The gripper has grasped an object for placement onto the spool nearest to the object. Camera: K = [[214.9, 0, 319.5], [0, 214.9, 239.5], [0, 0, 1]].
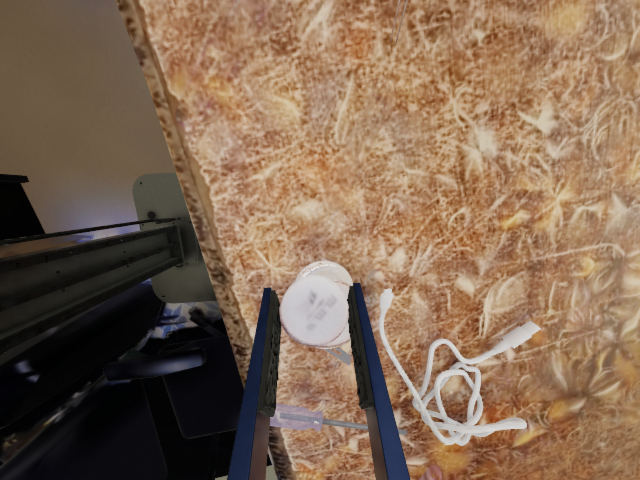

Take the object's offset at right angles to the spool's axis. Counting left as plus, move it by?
-7.9 mm

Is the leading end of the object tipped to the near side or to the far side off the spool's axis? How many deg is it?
far side, 10°

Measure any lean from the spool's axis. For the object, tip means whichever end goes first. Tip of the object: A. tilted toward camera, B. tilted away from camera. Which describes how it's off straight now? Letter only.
B

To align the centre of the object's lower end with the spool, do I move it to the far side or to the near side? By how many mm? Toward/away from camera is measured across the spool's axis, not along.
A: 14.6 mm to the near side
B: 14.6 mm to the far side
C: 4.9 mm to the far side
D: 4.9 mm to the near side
B

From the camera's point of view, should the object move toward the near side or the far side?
Toward the far side.

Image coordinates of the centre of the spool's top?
x=327, y=315

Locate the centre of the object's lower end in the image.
x=314, y=306

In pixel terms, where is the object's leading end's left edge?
x=282, y=310

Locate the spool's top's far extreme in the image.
x=330, y=349

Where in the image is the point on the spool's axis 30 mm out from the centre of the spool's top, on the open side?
x=332, y=345

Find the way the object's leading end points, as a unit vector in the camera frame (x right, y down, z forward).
[-0.01, -0.02, 1.00]

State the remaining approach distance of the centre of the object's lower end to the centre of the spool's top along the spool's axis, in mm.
13.2 mm

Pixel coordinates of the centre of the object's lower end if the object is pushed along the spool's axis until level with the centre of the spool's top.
x=314, y=297

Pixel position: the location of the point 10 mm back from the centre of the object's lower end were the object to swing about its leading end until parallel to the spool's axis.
x=314, y=315

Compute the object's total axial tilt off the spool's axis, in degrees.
10°
